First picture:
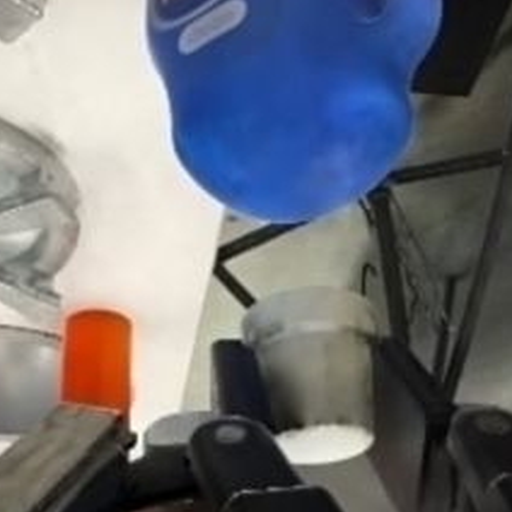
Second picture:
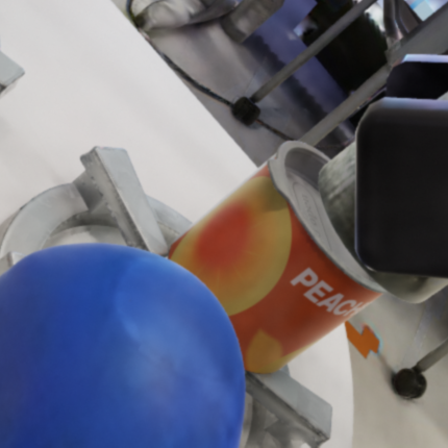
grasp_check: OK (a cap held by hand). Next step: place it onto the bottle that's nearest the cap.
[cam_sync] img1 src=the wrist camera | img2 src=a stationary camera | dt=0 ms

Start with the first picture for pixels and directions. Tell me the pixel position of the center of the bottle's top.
[310, 200]
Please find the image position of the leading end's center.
[308, 320]
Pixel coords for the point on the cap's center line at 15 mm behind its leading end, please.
[315, 394]
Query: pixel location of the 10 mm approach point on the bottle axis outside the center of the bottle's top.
[315, 240]
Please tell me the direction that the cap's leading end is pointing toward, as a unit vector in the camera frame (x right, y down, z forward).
[0.01, -0.86, 0.51]
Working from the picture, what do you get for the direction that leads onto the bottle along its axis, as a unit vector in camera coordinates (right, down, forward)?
[0.03, -0.86, 0.51]
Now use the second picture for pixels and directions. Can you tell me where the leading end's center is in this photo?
[373, 232]
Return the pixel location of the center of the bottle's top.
[205, 331]
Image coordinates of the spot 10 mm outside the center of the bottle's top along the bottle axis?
[250, 297]
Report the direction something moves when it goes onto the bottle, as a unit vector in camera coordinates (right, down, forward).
[-0.75, 0.59, 0.28]
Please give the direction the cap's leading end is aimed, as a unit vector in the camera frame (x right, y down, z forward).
[-0.75, 0.59, 0.30]
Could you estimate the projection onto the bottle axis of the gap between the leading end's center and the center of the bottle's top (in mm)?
30.9
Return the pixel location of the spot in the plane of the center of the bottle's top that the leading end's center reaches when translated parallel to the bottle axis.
[232, 337]
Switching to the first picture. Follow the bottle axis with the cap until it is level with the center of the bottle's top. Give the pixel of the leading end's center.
[294, 186]
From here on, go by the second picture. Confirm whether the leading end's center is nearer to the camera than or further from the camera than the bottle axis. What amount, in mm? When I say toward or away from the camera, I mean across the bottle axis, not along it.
5.0 mm further
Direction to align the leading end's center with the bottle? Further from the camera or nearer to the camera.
Nearer
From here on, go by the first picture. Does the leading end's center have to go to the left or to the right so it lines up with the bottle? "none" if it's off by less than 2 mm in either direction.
Right
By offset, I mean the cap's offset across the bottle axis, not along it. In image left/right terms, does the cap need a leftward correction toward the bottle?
No
